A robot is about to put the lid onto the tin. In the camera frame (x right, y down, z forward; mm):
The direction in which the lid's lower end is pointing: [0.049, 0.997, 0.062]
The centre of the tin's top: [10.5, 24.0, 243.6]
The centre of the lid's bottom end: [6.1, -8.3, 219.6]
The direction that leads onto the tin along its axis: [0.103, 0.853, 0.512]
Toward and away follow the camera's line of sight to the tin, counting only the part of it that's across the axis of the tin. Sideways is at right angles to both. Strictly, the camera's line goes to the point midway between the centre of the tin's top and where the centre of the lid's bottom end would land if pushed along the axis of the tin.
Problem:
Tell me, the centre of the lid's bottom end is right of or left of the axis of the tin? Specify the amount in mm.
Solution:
left, 0.4 mm

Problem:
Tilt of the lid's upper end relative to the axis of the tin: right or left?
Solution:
right

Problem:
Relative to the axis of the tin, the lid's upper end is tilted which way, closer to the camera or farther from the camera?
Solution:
farther

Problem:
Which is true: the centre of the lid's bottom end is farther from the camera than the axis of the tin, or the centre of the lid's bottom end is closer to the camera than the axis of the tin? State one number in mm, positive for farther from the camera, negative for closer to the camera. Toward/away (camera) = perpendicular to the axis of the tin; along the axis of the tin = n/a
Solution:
-3.9
